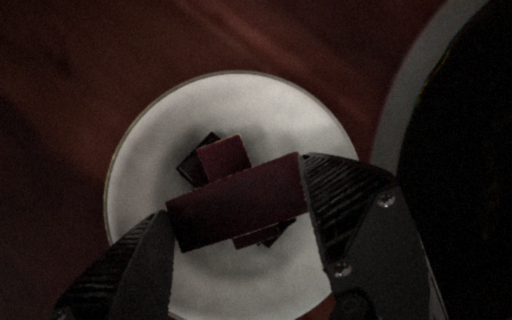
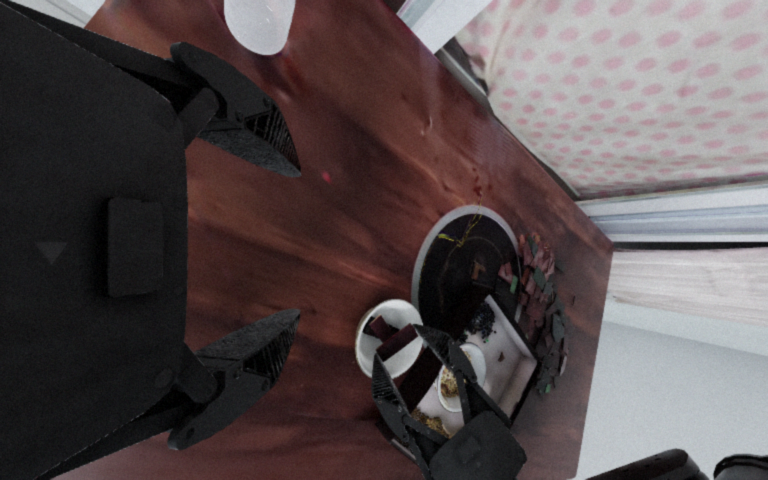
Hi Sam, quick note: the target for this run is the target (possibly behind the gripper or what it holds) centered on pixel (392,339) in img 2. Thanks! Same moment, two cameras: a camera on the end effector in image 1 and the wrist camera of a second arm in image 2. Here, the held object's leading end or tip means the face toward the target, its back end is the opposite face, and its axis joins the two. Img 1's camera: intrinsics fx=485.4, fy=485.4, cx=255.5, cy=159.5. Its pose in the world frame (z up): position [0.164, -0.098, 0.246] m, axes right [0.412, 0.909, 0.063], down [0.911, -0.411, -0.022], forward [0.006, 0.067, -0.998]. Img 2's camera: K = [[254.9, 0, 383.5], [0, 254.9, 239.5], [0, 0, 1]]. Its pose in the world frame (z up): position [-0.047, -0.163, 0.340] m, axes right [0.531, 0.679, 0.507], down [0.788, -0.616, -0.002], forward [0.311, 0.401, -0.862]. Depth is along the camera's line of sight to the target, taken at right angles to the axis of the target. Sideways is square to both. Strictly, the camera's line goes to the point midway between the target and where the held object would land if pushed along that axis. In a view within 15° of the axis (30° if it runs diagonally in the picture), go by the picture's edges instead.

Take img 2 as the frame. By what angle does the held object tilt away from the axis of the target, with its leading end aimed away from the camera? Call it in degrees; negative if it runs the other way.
6
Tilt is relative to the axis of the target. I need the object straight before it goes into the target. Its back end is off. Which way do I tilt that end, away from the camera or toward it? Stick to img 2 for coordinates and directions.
Away from the camera.
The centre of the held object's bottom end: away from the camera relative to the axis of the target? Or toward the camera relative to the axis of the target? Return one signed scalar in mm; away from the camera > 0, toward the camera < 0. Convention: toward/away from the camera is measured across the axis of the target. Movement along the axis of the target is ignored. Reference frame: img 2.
0.8
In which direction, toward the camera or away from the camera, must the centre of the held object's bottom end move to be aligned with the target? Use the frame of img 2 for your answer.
Toward
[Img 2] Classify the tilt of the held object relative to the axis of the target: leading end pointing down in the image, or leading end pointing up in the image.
Up
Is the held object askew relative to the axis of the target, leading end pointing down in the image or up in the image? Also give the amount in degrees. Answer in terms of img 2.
Up, 14°
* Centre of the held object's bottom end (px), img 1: [239, 204]
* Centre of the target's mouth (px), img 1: [236, 201]
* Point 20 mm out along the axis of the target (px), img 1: [238, 204]
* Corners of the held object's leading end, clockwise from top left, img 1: [164, 200], [298, 150], [319, 208], [184, 254]
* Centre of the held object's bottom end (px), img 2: [396, 342]
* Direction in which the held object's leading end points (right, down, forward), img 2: [-0.29, -0.14, 0.95]
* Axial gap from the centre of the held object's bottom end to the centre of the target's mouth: 10.5 mm
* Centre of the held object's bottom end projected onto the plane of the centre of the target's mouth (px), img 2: [392, 339]
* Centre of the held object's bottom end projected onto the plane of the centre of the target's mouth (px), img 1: [238, 202]
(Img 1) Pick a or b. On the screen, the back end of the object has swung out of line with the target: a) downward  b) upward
a
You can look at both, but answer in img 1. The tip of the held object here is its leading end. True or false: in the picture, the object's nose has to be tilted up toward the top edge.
False
